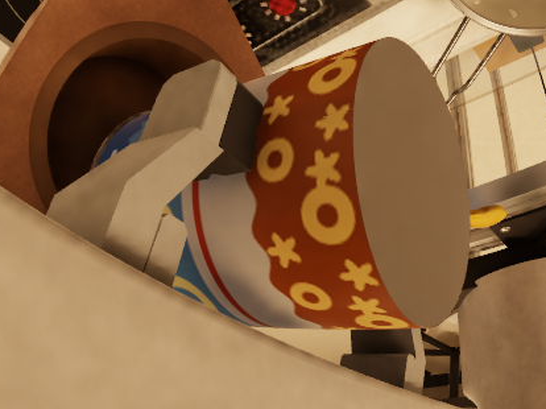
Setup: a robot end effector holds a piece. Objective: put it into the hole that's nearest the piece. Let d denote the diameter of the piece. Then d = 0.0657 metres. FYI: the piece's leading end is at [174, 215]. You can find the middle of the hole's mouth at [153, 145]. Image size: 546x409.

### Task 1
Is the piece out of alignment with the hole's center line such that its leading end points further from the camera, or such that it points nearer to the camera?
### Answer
nearer
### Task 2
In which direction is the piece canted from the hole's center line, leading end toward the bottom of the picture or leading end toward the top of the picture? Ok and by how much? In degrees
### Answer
down, 10°
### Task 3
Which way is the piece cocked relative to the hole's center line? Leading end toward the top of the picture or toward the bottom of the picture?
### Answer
down
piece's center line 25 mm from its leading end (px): [235, 208]
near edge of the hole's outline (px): [47, 130]
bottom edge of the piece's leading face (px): [181, 321]
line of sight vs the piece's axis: 42°
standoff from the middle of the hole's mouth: 12.2 mm
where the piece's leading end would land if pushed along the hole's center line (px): [157, 211]
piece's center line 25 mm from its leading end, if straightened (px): [217, 223]
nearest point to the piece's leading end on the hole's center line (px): [170, 144]
